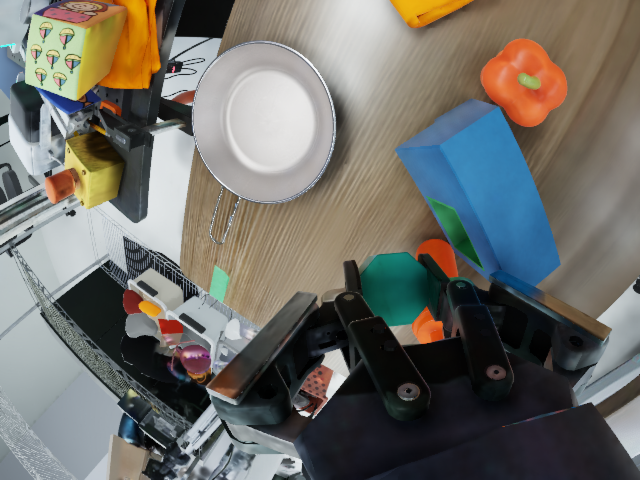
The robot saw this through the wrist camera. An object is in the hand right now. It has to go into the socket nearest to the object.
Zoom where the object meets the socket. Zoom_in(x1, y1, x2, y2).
zoom_in(280, 100, 510, 330)
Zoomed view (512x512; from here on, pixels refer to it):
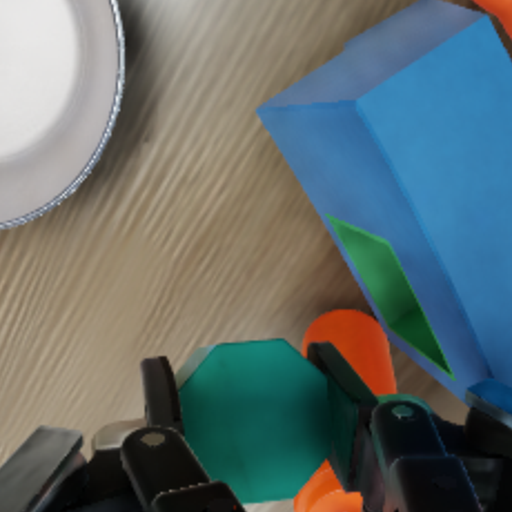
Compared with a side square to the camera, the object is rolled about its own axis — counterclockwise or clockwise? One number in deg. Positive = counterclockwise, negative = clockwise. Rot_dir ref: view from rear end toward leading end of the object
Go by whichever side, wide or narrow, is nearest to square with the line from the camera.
-11
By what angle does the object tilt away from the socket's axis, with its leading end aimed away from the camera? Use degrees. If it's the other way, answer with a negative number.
+8
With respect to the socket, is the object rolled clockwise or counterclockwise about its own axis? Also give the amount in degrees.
Counterclockwise, 16 deg
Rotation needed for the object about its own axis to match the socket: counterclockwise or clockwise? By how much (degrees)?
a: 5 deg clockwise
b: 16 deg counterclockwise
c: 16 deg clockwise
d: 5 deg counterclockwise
c
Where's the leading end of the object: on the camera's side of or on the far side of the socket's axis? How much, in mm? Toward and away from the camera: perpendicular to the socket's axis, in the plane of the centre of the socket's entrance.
Can't tell exactly from this view: probably between 7 mm to the camera's side and 5 mm to the far side. A closer look or another angle would help.
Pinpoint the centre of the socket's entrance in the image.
(389, 292)
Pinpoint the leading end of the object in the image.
(287, 360)
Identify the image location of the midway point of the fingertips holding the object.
(239, 381)
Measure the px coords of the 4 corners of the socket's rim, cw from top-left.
(329, 219), (388, 245), (452, 375), (388, 326)
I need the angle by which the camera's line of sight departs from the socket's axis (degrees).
77 deg
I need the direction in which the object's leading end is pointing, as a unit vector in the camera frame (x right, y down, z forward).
[0.65, -0.76, 0.03]
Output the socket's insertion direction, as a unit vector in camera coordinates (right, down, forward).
[0.82, -0.55, -0.17]
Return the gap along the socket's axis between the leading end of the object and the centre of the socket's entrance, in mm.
33 mm
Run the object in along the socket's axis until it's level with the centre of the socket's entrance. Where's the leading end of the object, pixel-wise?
(390, 290)
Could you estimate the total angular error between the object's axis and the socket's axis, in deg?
19 deg
